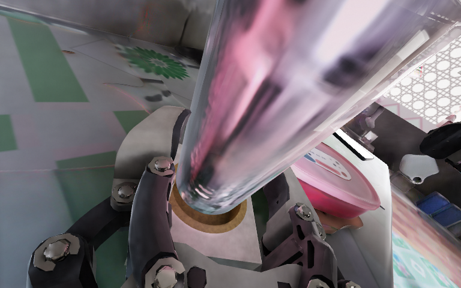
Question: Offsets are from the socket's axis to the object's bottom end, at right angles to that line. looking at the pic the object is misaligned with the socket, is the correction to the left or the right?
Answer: to the right
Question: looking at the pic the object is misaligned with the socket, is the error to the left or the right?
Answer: to the left
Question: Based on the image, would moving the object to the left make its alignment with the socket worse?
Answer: Yes
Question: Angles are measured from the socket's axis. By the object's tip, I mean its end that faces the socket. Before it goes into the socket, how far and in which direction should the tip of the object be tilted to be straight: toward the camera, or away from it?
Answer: 10° toward the camera
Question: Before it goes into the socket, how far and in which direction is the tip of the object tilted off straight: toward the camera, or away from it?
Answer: 10° away from the camera
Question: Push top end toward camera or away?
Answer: away
